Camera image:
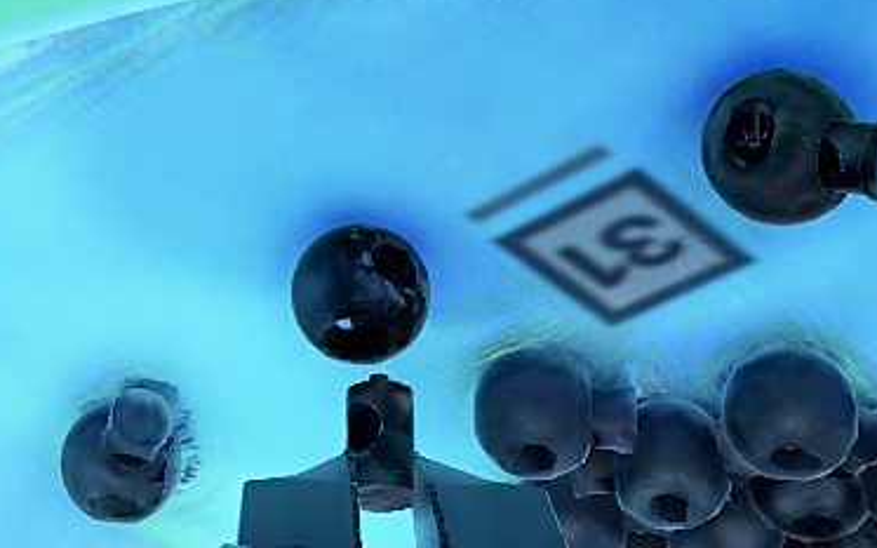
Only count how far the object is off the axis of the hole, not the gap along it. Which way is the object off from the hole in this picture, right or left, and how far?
Right, 2.6 mm
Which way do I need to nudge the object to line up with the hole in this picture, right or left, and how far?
Left, 2.6 mm
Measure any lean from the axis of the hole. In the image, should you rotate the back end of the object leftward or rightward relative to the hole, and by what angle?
Leftward, 2°
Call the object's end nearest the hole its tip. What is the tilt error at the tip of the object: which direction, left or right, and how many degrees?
Left, 2°
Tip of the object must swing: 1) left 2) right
2
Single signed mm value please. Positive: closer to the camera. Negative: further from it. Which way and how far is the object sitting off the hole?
3.2
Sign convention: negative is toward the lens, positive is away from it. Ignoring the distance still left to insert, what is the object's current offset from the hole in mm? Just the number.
-3.2
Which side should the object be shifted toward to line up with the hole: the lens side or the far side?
the far side
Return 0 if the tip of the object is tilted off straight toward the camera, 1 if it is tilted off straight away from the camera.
0
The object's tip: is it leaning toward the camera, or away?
toward
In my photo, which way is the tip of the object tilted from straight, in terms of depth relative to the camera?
Toward the camera
